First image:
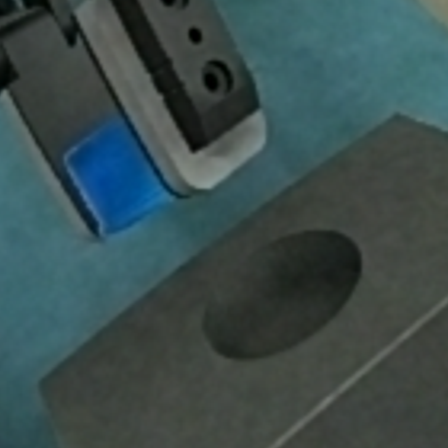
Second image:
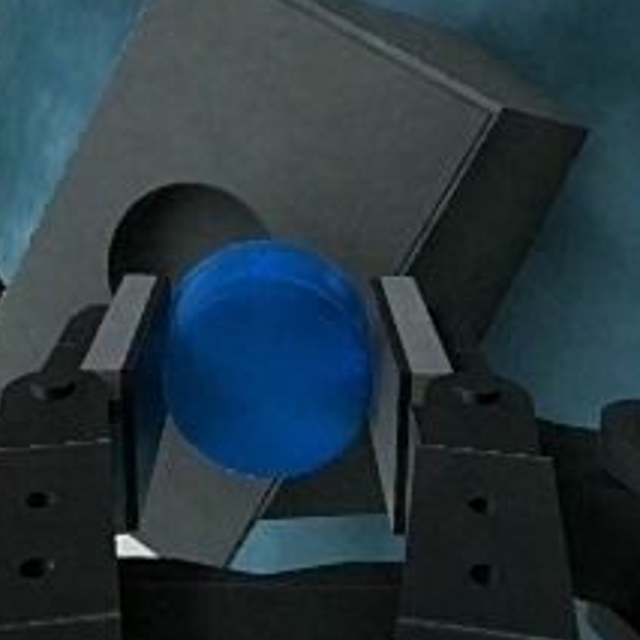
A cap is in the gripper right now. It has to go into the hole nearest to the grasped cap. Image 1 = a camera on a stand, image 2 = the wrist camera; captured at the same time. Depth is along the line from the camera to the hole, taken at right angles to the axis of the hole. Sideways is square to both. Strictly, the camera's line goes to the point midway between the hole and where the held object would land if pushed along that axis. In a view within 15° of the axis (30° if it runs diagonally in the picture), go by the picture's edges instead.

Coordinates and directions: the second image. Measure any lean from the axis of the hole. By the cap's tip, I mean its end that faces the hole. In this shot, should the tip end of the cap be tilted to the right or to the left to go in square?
It should be tilted to the right.

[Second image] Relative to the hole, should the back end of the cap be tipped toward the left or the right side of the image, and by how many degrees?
Toward the left side, 15.8 degrees

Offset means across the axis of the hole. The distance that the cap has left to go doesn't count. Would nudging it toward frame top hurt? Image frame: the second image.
No

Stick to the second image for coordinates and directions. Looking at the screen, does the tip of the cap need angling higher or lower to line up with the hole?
Lower

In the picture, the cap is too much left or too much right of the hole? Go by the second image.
Too much right

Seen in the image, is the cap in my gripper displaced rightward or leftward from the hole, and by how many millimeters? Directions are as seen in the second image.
Rightward, 20.4 mm

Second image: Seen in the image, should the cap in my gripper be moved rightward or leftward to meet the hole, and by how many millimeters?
Leftward, 20.4 mm
